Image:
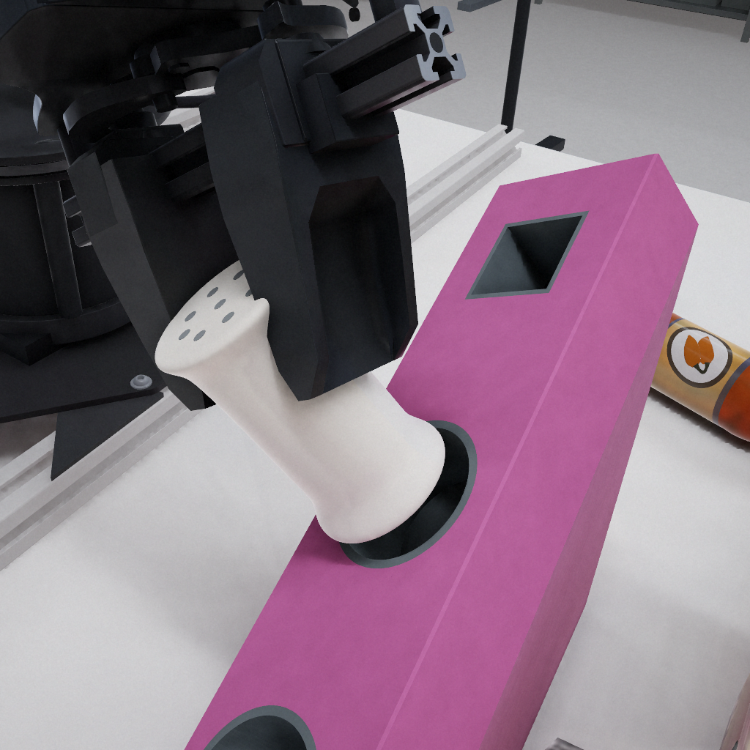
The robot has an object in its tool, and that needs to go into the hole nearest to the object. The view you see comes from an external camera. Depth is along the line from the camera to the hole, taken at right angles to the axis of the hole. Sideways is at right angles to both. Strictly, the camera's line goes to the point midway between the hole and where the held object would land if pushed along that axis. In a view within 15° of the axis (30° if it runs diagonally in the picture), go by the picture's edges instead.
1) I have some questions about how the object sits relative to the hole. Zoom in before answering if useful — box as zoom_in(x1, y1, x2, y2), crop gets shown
zoom_in(120, 150, 580, 610)
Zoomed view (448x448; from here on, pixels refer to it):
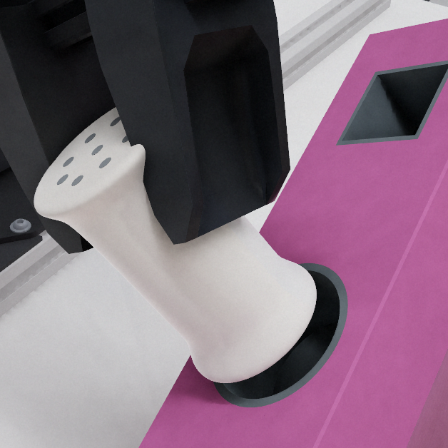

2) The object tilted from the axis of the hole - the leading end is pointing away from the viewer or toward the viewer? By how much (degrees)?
Toward, 3°

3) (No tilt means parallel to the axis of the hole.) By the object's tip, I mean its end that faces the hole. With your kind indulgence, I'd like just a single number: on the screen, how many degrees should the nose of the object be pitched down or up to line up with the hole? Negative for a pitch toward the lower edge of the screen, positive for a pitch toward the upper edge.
+5°

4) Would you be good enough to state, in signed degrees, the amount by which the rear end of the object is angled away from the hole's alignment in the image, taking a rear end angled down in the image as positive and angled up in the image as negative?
-5°
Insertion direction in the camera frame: [0.60, 0.60, 0.53]
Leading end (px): (255, 323)

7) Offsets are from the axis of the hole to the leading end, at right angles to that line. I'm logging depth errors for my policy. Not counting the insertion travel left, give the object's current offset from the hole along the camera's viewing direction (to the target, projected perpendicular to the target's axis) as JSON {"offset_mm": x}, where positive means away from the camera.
{"offset_mm": 1.4}

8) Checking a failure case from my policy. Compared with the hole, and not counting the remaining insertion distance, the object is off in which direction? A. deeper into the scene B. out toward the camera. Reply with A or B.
A
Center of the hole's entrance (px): (276, 331)
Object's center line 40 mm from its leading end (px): (130, 186)
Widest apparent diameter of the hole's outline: 150 px
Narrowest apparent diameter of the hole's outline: 94 px
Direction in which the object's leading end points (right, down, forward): [0.57, 0.67, 0.47]
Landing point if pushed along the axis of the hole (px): (268, 334)
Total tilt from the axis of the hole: 6°
